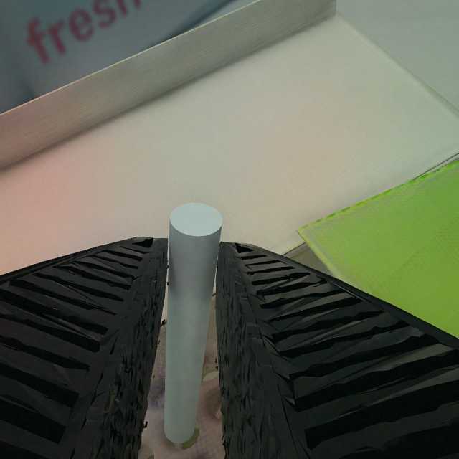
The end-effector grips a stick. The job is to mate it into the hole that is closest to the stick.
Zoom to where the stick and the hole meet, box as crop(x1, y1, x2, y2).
crop(100, 339, 220, 459)
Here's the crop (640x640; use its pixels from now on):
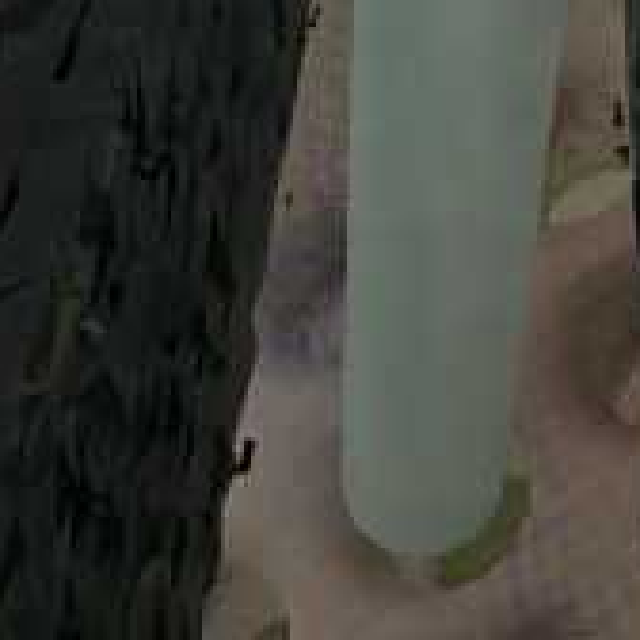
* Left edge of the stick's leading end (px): (341, 473)
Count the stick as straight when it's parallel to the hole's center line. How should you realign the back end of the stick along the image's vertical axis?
Tilt it down
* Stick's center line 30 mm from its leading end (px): (451, 124)
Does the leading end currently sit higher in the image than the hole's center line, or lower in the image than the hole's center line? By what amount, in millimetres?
Lower, 0.2 mm
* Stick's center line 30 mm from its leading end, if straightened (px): (268, 326)
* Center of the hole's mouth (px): (444, 494)
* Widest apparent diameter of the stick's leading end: 164 px
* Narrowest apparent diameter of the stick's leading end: 156 px
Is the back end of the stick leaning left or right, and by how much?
Right, 12°
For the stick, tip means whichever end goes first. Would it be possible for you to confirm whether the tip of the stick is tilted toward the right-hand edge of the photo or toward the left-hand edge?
It is tilted toward the left-hand edge.
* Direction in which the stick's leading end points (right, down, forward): [-0.11, 0.76, 0.64]
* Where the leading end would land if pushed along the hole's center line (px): (440, 498)
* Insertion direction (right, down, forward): [0.11, 0.55, 0.83]
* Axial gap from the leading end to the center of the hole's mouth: 4.5 mm
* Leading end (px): (422, 480)
